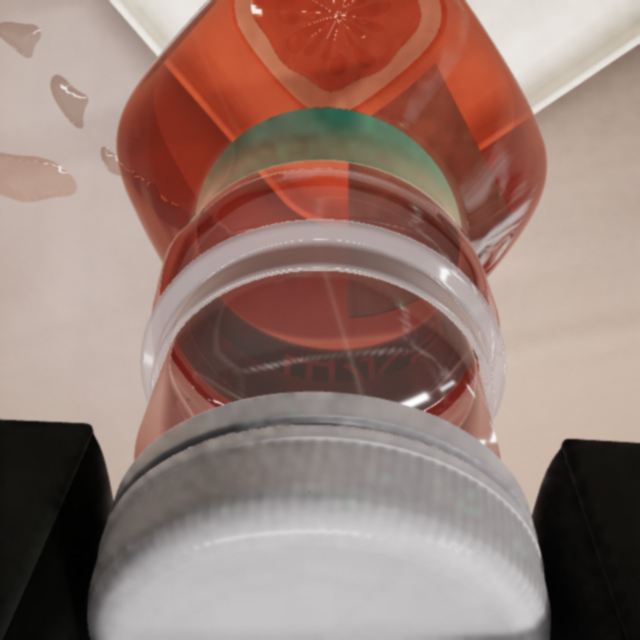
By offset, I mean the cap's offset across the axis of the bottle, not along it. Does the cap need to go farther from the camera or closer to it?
Closer to the camera, by 5.2 mm.
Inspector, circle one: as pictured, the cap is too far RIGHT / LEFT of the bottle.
Right
